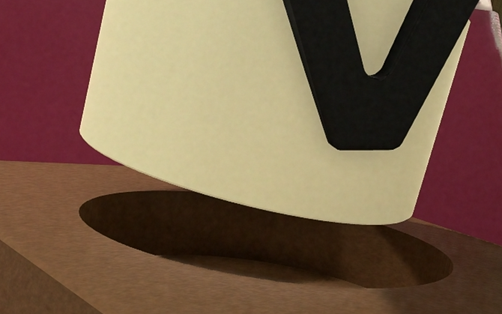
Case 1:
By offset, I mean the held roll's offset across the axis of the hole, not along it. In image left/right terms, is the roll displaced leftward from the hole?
Yes

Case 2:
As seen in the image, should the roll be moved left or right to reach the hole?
Right

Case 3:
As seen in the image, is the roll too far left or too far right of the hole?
Too far left

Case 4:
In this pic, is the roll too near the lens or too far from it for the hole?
Too far

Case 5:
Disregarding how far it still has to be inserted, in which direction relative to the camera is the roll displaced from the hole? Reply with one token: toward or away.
away

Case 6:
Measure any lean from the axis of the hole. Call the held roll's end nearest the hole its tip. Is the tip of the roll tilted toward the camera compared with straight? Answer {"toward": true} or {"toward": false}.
{"toward": false}

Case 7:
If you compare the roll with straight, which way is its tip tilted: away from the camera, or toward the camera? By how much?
Away from the camera, 3 degrees

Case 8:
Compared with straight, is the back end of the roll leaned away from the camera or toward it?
Toward the camera

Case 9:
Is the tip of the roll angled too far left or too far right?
Too far left
